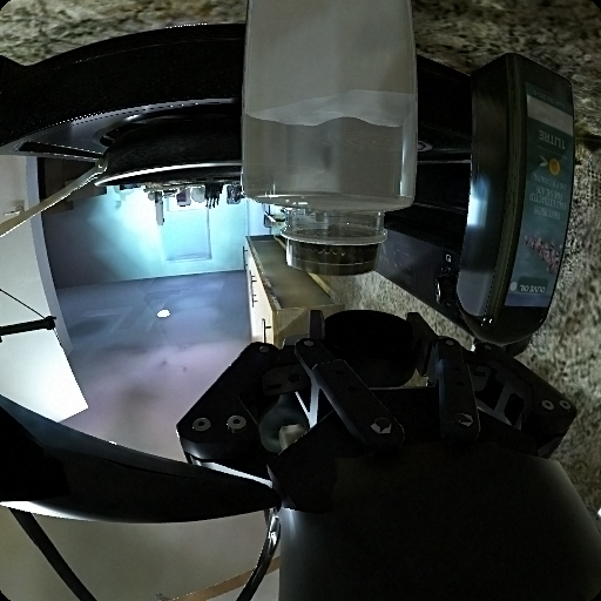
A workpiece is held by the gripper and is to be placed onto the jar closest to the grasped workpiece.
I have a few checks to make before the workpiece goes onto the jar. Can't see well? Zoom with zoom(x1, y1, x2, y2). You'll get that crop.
zoom(250, 160, 560, 470)
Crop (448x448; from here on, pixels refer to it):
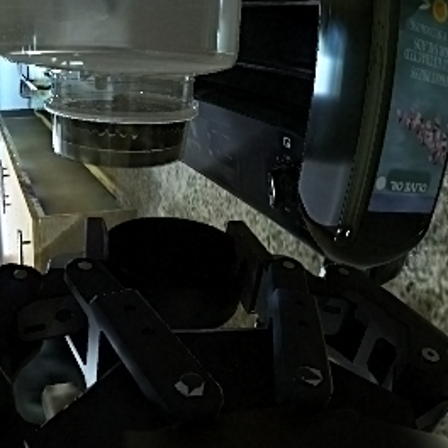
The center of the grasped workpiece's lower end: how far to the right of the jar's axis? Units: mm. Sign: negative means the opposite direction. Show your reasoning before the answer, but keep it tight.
Leading end at (175, 247), jar at (119, 148)
Gap along the axis ≈ 30.8 mm
Pushed straight on, it lands at (185, 165)
Its miss has a component of 67.6 px right
Scale that way ≈ 2.84 px/mm
Offset = 67.6 / 2.84 = 23.8 mm
Answer: 23.8
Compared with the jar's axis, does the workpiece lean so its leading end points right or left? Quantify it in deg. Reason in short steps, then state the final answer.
Leading end at (175, 247)
10 mm back along its center line: (172, 270)
If it were straight, that would be at (172, 270)
The difference has a component of 0.2 px left
At about 2.65 px/mm, that's 0.2 / 2.65 = 0.1 mm
Its back end leans asin(0.1 / 10) = 1° that way, so its leading end points right
Answer: 1° right
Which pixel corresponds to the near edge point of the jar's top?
(112, 168)
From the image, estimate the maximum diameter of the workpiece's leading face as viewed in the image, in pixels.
150
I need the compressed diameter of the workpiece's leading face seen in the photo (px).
71
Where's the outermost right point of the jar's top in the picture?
(185, 153)
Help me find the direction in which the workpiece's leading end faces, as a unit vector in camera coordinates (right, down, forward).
[0.02, -0.92, -0.38]
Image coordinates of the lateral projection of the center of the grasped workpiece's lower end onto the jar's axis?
(115, 223)
